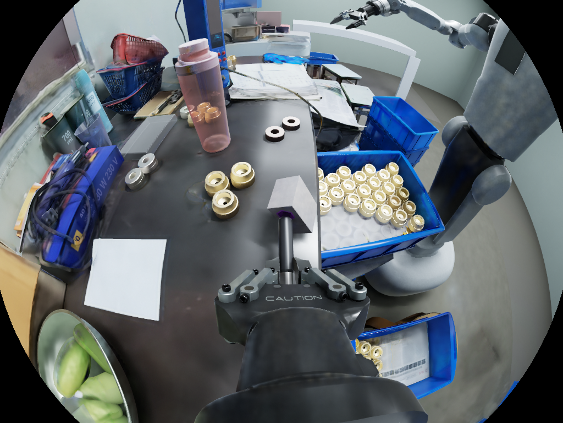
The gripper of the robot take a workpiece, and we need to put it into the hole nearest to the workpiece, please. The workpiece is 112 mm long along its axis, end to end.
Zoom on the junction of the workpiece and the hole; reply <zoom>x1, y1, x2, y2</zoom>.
<zoom>220, 180, 320, 280</zoom>
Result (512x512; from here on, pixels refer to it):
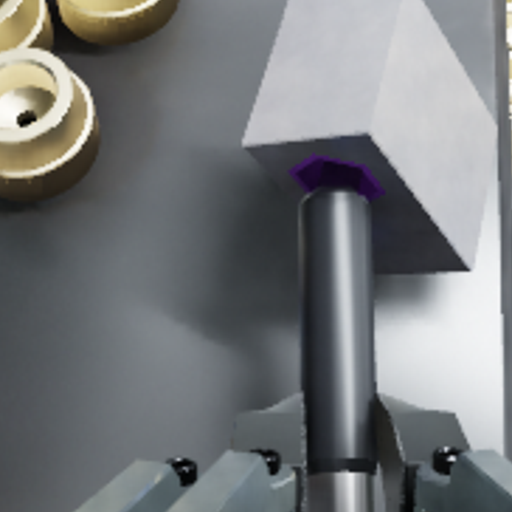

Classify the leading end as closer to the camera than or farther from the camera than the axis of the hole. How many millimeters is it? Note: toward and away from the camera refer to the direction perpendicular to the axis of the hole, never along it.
Farther, 2.3 mm

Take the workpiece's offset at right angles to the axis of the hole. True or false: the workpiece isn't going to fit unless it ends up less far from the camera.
True

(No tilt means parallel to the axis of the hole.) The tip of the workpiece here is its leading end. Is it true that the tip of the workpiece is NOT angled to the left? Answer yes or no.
no

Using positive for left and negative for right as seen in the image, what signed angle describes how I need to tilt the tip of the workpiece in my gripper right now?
-15°

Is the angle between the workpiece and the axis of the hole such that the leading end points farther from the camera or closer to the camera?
Closer

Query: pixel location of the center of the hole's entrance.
(336, 181)

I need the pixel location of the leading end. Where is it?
(334, 196)

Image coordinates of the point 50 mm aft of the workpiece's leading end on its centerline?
(338, 405)

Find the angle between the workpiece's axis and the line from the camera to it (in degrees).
66 degrees

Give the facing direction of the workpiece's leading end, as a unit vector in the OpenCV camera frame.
[-0.01, -0.90, 0.44]

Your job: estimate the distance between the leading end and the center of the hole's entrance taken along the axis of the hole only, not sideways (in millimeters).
2.7 mm

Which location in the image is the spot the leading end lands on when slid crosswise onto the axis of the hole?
(334, 191)

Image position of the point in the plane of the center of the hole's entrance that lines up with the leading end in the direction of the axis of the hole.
(336, 186)

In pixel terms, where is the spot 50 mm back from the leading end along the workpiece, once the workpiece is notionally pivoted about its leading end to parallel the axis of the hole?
(282, 393)
